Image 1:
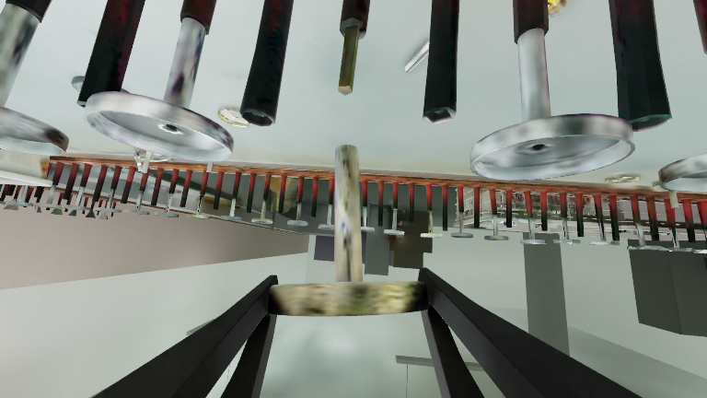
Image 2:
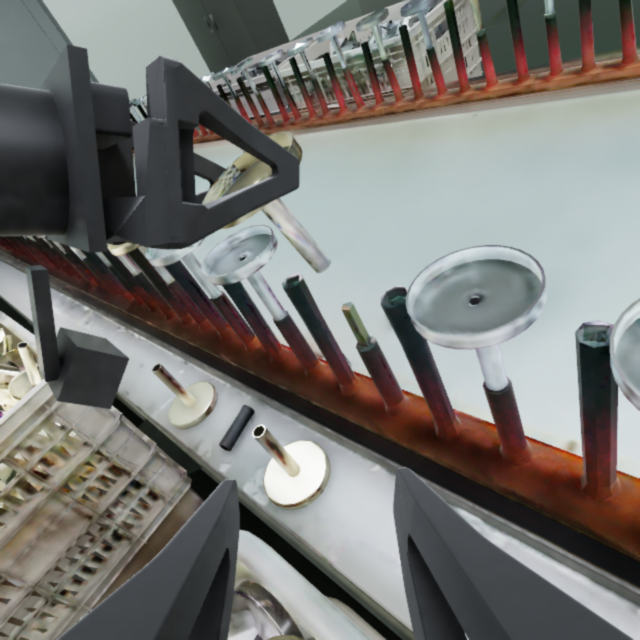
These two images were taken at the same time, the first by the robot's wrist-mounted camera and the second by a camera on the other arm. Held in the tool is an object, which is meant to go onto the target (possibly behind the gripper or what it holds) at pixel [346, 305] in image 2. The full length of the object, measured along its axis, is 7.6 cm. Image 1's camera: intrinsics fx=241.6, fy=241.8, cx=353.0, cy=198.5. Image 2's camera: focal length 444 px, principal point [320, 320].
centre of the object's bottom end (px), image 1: [346, 151]
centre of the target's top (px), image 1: [345, 91]
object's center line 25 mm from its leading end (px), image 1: [347, 194]
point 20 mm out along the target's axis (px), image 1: [342, 124]
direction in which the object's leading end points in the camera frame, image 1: [-0.02, -0.94, 0.35]
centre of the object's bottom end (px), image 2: [323, 265]
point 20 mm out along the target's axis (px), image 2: [335, 284]
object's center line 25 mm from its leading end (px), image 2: [300, 238]
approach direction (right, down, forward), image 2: [0.40, 0.69, 0.60]
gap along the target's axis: 35.0 mm
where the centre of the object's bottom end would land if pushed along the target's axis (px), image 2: [343, 304]
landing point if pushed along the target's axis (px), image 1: [351, 91]

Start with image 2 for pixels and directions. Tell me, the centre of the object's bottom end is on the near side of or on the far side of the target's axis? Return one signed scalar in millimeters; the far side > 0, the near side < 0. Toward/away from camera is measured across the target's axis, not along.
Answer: 3.1

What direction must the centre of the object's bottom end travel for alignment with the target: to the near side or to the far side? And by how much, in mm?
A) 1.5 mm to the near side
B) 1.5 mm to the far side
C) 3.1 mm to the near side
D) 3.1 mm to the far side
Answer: C

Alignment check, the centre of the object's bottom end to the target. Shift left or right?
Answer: right

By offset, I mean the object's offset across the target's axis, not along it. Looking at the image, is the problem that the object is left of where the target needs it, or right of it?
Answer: It's left of it.

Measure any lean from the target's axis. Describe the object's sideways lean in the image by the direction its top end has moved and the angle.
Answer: Left, 11°

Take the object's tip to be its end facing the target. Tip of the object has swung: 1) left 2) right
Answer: 2
